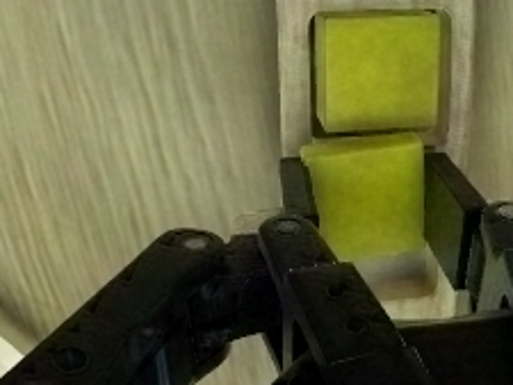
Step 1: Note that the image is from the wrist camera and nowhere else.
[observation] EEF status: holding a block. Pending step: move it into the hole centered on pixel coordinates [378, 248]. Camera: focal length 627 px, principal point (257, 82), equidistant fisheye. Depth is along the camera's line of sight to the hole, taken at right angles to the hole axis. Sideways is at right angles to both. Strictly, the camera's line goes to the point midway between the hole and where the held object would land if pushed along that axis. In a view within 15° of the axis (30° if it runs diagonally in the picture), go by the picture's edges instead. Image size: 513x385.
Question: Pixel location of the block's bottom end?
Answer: (360, 191)

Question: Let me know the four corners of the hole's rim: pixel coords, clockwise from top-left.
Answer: (312, 192), (446, 183), (436, 296), (312, 308)

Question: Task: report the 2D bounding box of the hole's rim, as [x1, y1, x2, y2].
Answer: [312, 183, 446, 308]

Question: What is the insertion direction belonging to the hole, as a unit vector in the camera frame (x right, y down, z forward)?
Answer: [-0.05, -0.21, 0.98]

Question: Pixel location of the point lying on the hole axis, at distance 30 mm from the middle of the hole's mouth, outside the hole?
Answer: (404, 301)

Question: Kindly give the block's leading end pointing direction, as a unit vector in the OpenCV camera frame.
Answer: [-0.03, -0.21, 0.98]

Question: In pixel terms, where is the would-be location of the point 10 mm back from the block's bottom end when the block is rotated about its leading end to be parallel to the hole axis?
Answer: (368, 205)

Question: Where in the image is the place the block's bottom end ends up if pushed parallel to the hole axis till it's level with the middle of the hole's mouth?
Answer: (357, 185)

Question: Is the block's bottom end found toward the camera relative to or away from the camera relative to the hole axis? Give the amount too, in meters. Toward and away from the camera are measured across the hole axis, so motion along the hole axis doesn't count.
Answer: Toward, 0.0215 m

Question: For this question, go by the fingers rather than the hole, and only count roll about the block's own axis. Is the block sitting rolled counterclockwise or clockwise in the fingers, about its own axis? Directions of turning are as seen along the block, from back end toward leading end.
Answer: Counterclockwise

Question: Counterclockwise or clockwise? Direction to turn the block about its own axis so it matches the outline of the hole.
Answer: Clockwise

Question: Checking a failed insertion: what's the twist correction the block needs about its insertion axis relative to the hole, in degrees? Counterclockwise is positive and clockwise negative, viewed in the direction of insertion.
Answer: -4.9°

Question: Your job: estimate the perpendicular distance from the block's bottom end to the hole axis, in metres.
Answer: 0.0217 m
